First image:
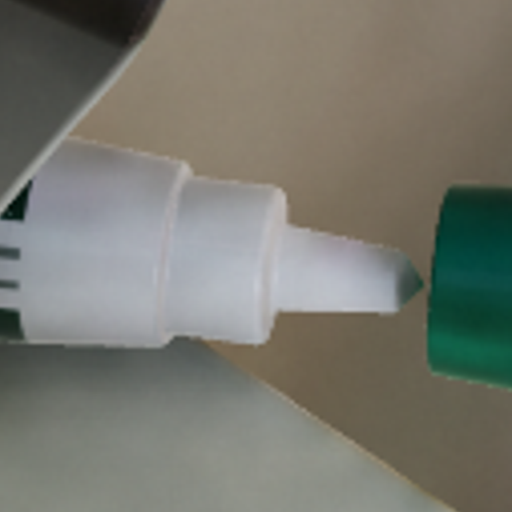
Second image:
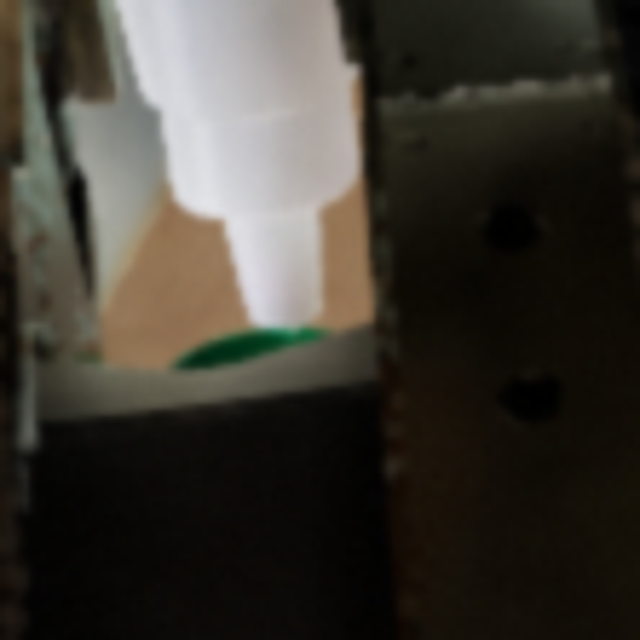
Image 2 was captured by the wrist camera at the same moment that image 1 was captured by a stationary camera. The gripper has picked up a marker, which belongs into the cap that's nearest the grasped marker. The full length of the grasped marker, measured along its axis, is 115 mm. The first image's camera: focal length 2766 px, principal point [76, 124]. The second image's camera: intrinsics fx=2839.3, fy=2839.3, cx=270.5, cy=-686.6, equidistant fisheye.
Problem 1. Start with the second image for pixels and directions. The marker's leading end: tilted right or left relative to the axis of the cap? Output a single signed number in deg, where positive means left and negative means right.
0
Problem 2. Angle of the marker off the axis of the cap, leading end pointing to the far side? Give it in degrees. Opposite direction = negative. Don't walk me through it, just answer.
2
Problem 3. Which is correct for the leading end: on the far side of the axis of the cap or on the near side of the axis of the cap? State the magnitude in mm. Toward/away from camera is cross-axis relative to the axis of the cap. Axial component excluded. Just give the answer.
2 mm to the far side
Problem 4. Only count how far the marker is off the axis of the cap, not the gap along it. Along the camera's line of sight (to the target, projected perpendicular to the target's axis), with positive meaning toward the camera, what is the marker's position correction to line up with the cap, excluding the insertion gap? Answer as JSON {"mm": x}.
{"mm": 2}
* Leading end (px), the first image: [425, 285]
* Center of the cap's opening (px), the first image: [438, 278]
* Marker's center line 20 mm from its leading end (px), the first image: [177, 254]
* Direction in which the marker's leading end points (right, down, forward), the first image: [0.97, 0.11, -0.20]
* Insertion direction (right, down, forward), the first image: [0.97, 0.09, -0.22]
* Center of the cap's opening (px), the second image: [266, 370]
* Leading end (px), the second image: [288, 337]
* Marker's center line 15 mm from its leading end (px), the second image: [262, 145]
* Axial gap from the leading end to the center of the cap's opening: 1 mm
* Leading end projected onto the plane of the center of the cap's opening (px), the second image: [290, 352]
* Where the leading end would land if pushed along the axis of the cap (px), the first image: [440, 286]
